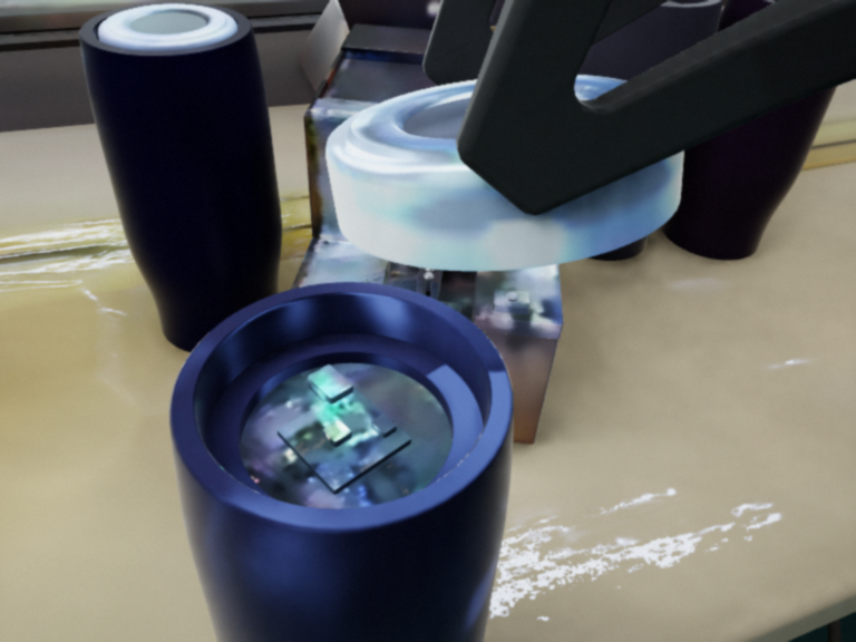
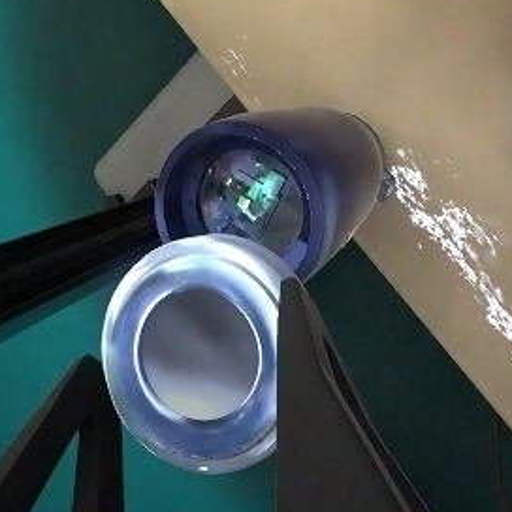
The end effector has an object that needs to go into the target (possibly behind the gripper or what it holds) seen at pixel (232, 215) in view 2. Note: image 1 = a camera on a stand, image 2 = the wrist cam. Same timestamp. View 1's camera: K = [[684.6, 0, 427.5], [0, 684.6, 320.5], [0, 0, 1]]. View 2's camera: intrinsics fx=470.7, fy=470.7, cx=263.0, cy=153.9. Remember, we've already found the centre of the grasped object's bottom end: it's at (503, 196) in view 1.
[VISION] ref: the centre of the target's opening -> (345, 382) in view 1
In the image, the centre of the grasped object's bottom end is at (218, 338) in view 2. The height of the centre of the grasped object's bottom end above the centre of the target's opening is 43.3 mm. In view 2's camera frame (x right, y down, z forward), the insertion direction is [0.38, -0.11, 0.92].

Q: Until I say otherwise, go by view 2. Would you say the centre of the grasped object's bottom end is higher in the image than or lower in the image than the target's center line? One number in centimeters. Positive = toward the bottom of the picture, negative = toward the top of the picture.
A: +2.49

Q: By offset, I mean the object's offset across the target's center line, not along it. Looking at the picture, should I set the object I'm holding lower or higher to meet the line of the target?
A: higher

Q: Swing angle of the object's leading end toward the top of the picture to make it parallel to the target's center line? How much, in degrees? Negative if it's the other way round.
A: +12

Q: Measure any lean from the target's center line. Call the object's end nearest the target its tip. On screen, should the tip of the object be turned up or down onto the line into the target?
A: up

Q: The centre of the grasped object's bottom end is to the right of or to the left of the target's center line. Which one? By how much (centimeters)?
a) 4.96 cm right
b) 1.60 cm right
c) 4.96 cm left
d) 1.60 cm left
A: b

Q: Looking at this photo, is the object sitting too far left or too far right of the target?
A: It's sitting too far right.

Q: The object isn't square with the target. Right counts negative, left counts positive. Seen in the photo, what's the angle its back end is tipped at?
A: -6°

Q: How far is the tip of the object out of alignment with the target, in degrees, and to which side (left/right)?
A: 6 degrees, left
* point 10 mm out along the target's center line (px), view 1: (344, 348)
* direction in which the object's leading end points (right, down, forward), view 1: [0.11, 0.86, 0.50]
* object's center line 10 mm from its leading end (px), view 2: (205, 348)
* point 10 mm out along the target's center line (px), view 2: (220, 221)
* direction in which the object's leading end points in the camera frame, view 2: [0.26, 0.10, 0.96]
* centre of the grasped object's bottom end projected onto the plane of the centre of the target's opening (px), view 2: (271, 283)
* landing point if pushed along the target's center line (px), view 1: (479, 368)

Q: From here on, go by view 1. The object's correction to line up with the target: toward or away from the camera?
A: Toward

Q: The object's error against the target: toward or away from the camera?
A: Away
